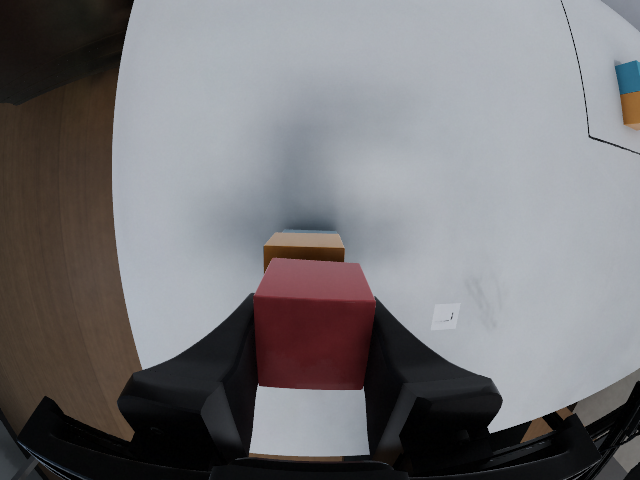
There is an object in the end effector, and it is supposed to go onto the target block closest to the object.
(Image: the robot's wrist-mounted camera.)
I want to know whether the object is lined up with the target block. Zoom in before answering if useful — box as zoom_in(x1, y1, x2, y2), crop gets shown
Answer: zoom_in(260, 210, 430, 380)
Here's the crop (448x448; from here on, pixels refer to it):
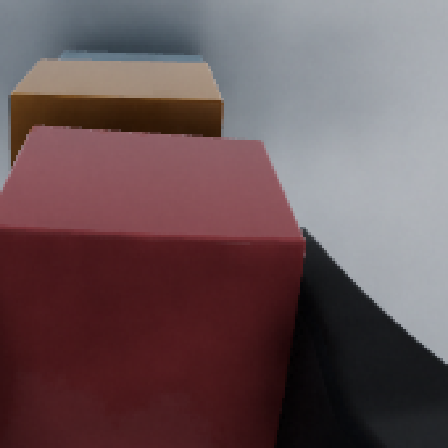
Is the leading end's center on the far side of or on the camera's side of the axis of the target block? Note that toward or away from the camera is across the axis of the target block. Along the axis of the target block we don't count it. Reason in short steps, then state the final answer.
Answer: Leading end at (142, 237), target block at (113, 199)
Gap along the axis ≈ 10.1 mm
Pushed straight on, it lands at (143, 216)
Its miss has a component of 14.9 px away from the camera
Scale that way ≈ 4.87 px/mm
Offset = 14.9 / 4.87 = 3.1 mm
Final answer: Far side
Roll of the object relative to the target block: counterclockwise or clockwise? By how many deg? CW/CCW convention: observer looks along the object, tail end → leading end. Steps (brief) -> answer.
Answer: Across its leading end, its midline runs from (31, 231) to (253, 241)
Matched to the target block, that would run from (31, 233) to (254, 239)
So it's rolled about 1° clockwise
Final answer: Clockwise, 1°
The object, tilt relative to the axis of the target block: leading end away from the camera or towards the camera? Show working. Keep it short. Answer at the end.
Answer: Leading end at (142, 237)
30 mm back along its center line: (140, 327)
If it were straight, that would be at (140, 318)
The difference has a component of 9.0 px away from the camera
At about 5.99 px/mm, that's 9.0 / 5.99 = 1.5 mm
Its tail end leans asin(1.5 / 30) = 3° that way, so its leading end points towards the camera
Final answer: Towards
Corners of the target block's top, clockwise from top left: (6, 92), (225, 99), (214, 296), (12, 289)
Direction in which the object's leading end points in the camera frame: [-0.01, -0.24, 0.97]
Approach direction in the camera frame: [-0.01, -0.19, 0.98]
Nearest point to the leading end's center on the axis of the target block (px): (111, 219)
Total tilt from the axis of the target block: 3°
